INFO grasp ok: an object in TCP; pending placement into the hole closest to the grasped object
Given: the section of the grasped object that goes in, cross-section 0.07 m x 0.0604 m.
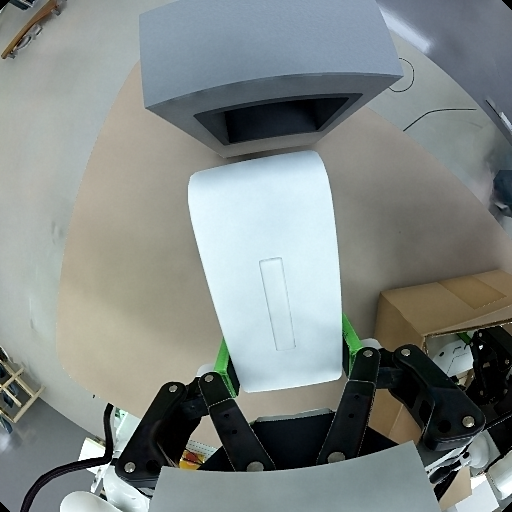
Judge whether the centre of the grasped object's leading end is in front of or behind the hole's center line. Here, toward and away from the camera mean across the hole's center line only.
In front
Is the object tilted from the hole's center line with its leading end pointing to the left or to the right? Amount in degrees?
Left, 1°
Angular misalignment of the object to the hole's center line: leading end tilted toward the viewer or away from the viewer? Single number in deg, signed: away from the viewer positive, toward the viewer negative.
-1
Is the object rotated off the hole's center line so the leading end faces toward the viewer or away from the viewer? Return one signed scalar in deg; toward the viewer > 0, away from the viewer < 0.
1
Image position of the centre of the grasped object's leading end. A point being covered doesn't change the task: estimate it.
(254, 161)
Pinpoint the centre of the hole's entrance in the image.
(276, 122)
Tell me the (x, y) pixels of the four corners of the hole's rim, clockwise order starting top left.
(206, 115), (351, 97), (317, 130), (229, 143)
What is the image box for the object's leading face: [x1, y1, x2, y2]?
[188, 147, 316, 174]
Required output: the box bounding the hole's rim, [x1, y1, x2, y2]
[206, 97, 351, 143]
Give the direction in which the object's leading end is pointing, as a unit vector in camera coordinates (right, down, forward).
[-0.19, -0.94, -0.29]
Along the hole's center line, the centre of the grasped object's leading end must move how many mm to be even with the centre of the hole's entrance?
21.9 mm
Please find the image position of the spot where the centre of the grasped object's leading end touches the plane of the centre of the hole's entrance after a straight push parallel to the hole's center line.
(247, 123)
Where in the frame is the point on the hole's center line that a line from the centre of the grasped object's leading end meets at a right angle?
(282, 158)
